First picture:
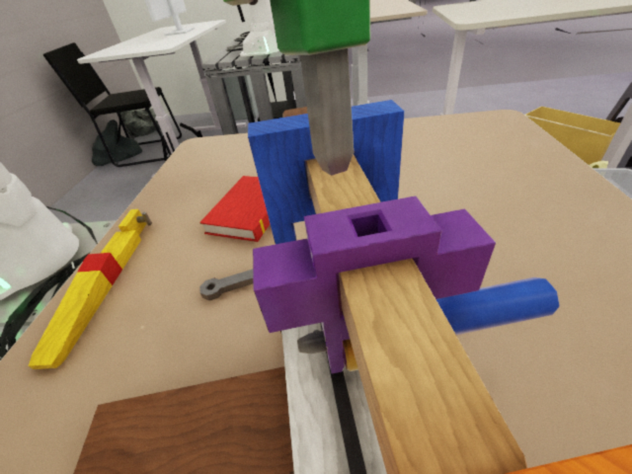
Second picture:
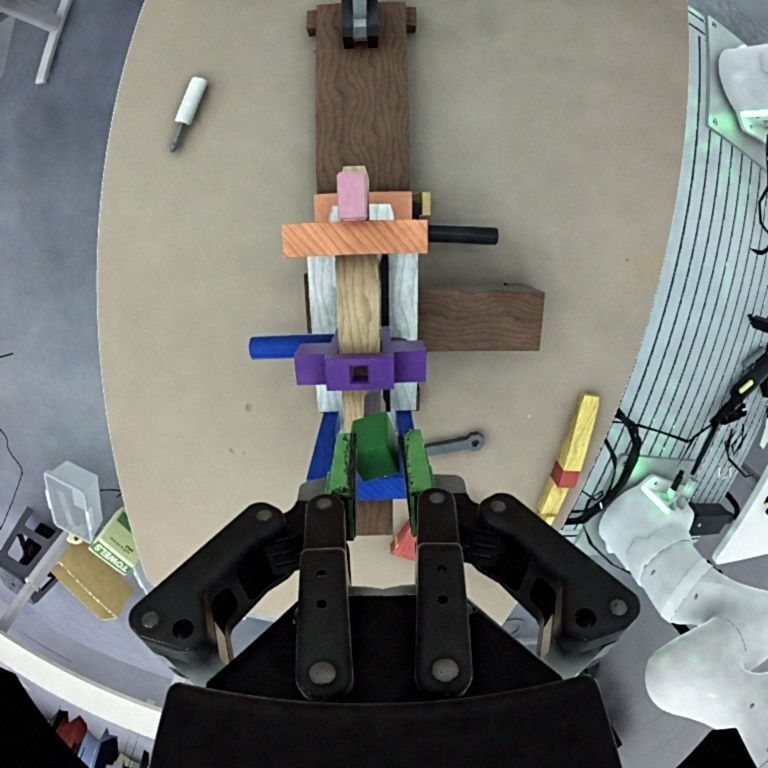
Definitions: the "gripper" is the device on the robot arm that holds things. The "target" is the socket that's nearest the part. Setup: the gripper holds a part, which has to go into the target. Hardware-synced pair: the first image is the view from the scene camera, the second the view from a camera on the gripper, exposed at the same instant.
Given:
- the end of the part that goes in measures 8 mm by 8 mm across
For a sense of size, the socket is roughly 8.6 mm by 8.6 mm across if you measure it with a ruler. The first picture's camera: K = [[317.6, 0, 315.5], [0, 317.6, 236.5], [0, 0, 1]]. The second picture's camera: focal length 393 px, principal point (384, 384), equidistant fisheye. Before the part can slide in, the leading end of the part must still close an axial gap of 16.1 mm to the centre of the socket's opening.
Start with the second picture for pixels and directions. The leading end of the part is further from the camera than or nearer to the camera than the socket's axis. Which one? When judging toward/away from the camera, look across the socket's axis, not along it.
Further
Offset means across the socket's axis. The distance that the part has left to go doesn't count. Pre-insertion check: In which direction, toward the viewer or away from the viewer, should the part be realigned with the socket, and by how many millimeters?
Toward the viewer, 3.8 mm
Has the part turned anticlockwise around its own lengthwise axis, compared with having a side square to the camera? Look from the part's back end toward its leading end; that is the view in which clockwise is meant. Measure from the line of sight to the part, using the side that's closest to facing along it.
Yes
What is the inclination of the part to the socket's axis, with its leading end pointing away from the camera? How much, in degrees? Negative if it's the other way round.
-7
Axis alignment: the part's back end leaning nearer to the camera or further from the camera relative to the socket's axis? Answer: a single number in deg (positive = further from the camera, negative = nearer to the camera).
7
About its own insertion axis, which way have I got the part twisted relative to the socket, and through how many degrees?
Counterclockwise, through 19 degrees.
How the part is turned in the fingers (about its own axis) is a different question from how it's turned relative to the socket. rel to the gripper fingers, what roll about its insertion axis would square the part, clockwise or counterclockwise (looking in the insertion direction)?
clockwise
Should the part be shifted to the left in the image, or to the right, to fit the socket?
It should be shifted to the left.
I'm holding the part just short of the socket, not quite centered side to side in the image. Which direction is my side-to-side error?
Rightward.
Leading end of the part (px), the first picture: (334, 170)
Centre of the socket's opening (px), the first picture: (368, 222)
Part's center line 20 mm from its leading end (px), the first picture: (327, 89)
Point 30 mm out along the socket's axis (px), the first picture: (368, 120)
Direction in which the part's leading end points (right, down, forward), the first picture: [0.12, 0.83, 0.55]
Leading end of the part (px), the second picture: (375, 394)
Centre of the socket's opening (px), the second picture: (359, 374)
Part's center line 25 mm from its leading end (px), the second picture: (374, 424)
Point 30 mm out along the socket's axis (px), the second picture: (356, 398)
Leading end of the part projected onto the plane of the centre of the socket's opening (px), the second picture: (375, 382)
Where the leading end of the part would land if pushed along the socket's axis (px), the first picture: (338, 218)
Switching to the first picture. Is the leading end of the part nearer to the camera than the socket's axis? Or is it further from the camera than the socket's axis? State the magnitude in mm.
2.7 mm further
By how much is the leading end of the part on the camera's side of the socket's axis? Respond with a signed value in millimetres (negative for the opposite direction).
-2.7
